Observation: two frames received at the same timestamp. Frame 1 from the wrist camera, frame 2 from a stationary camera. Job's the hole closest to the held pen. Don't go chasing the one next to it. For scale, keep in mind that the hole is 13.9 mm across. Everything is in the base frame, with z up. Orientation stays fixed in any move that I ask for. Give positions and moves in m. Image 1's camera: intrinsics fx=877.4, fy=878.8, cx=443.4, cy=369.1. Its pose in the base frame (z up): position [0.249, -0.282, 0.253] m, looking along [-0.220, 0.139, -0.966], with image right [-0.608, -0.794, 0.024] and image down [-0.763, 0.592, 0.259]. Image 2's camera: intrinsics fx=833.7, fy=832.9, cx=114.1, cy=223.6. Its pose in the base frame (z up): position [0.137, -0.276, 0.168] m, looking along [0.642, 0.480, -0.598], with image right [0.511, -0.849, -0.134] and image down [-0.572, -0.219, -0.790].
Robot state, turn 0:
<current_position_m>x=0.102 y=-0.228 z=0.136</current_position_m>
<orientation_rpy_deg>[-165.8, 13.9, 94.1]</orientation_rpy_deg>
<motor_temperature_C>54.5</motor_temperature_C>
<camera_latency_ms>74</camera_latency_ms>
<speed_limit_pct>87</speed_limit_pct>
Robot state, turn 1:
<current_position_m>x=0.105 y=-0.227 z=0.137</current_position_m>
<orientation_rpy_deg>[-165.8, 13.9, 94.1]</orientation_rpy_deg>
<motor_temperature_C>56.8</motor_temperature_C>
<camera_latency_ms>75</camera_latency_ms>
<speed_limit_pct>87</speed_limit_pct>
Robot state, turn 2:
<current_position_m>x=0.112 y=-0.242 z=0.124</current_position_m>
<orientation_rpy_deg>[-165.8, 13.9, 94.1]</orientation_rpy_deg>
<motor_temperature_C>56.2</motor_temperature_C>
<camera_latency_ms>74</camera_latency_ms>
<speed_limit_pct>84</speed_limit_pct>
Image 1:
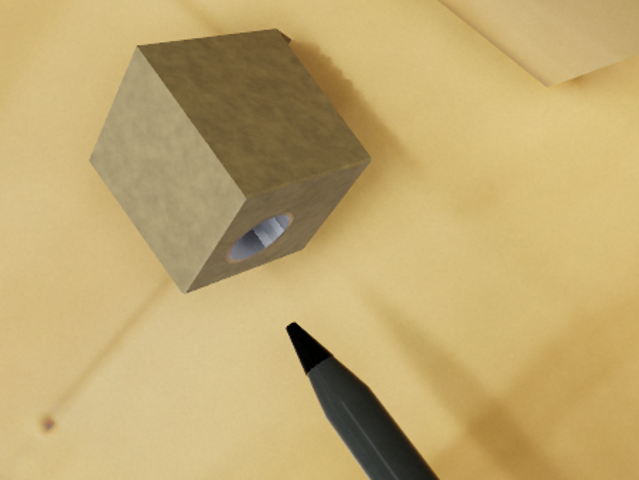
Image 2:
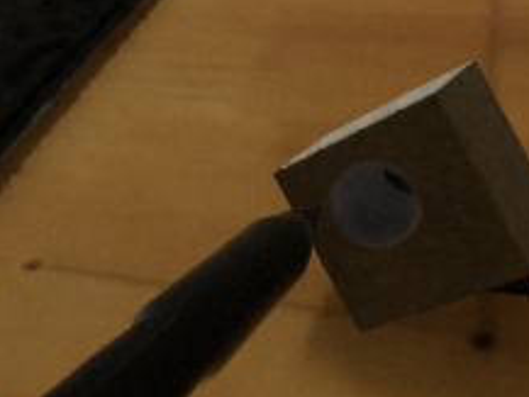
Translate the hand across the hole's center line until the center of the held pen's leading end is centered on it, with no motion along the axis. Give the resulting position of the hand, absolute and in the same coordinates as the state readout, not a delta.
x=0.111 y=-0.246 z=0.120
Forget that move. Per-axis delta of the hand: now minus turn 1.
x=0.007 y=-0.015 z=-0.013
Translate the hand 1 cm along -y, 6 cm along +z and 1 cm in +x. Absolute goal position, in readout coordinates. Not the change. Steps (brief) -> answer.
Now at x=0.112 y=-0.242 z=0.124
Move by x=0.010 y=-0.010 z=0.060
x: 0.112 + 0.010 = 0.122
y: -0.242 - 0.010 = -0.252
z: 0.124 + 0.060 = 0.184
=> x=0.122 y=-0.252 z=0.184
